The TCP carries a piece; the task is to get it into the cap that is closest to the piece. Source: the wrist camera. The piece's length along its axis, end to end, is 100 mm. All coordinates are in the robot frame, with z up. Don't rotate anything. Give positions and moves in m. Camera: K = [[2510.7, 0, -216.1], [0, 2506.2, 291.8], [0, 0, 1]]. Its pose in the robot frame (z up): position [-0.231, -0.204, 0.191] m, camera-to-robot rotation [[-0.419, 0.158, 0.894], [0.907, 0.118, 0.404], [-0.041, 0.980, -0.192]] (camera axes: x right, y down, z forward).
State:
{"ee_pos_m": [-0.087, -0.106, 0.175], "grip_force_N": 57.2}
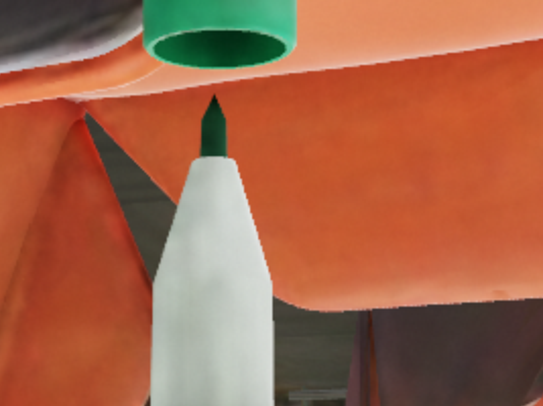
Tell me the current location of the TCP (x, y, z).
[-0.087, -0.106, 0.175]

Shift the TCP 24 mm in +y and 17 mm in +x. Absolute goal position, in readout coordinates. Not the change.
[-0.070, -0.082, 0.175]
